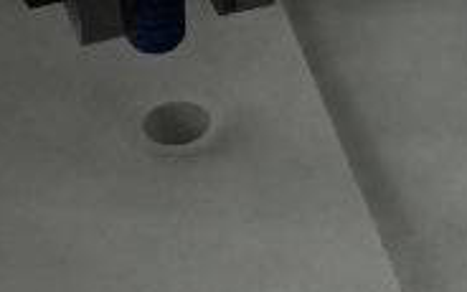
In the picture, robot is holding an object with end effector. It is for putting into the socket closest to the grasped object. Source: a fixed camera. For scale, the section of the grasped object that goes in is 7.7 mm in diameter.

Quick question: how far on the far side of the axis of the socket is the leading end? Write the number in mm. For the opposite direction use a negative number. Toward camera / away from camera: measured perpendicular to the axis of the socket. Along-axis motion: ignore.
-5.3
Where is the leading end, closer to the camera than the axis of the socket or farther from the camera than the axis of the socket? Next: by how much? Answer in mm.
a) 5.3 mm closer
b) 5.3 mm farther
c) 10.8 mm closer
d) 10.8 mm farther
a
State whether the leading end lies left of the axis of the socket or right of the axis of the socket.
Left
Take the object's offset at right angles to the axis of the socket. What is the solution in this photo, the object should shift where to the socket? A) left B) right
B
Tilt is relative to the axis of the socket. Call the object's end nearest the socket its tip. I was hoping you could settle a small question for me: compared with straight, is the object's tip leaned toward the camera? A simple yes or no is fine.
No
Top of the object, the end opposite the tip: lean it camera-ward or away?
Away
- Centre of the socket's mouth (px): [176, 122]
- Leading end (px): [156, 30]
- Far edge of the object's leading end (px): [152, 6]
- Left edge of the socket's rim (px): [143, 126]
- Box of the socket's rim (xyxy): [143, 100, 209, 143]
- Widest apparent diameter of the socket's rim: 66 px
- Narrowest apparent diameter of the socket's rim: 43 px
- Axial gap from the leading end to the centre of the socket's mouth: 20.2 mm
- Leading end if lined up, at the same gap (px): [159, 4]
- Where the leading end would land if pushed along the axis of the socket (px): [173, 148]
